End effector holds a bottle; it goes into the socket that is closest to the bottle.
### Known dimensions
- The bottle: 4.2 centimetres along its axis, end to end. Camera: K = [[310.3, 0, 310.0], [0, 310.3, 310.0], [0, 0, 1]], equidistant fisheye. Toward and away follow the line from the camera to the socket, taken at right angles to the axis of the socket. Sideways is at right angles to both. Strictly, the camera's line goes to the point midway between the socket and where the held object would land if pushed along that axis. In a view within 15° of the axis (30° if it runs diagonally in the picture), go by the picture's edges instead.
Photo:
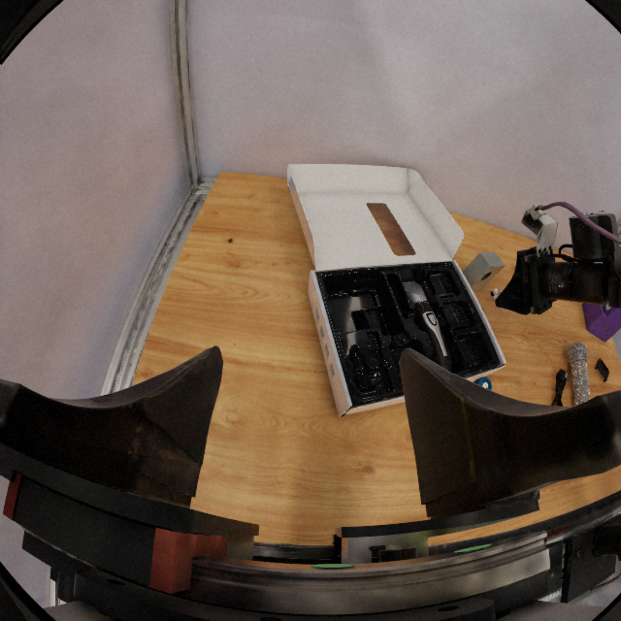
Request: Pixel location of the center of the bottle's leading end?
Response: (494,289)
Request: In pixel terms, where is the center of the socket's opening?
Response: (486,276)
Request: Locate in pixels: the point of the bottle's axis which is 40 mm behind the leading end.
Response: (505,308)
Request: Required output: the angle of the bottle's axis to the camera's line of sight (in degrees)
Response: 83 degrees
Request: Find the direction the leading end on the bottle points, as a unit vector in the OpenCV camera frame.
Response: [-0.37, -0.86, 0.34]
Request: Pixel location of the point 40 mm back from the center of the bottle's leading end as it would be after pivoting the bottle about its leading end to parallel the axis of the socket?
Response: (507,307)
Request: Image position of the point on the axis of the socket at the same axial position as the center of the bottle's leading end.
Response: (496,289)
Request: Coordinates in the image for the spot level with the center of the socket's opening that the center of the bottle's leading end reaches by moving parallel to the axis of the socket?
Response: (484,275)
